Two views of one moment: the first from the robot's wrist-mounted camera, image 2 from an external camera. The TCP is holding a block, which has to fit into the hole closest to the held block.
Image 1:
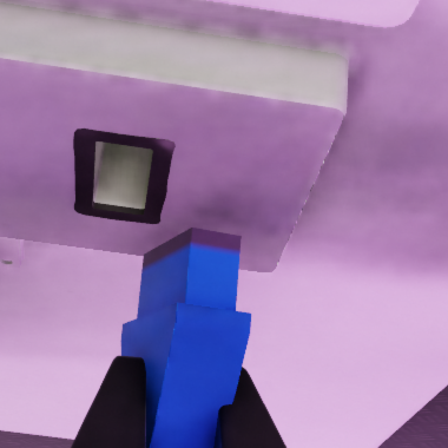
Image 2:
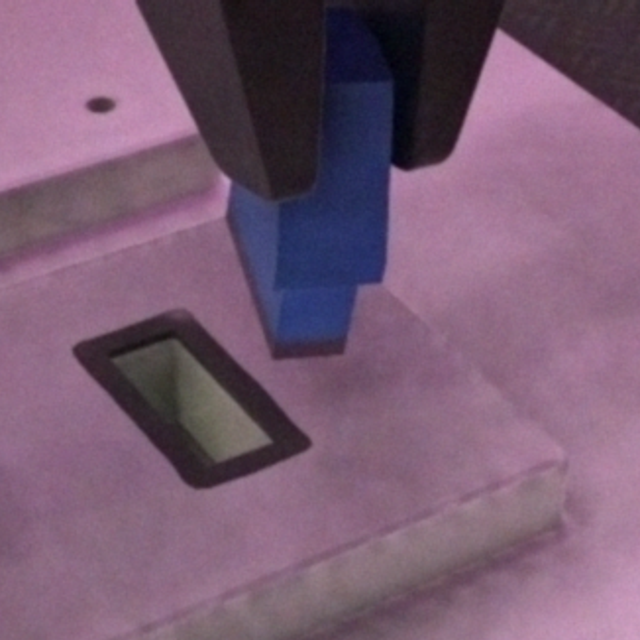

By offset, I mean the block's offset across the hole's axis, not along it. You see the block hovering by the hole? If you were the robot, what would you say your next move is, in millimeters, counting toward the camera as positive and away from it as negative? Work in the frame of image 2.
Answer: +5 mm

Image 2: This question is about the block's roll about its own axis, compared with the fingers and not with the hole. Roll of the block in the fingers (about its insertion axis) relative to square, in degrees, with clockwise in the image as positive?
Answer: 14°

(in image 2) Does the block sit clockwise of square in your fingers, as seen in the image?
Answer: Yes

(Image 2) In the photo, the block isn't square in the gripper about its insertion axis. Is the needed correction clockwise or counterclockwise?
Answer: Counterclockwise

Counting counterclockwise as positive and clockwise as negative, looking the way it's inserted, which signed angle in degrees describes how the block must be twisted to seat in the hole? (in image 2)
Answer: 16°

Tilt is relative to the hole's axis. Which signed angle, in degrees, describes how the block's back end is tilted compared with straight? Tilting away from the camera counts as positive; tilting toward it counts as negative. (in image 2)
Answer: -8°

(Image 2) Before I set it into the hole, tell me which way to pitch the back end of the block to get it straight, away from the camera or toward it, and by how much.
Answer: Away from the camera by 8°

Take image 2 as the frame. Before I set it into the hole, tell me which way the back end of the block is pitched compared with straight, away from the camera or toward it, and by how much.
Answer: Toward the camera by 8°

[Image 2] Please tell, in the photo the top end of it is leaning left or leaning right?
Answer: right

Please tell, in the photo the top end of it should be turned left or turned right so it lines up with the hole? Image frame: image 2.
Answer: left

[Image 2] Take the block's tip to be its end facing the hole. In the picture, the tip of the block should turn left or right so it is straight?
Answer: right

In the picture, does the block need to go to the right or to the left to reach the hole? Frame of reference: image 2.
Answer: It needs to go to the left.

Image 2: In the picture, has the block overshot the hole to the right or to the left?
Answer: It has overshot to the right.

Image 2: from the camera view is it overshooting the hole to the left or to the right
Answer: to the right
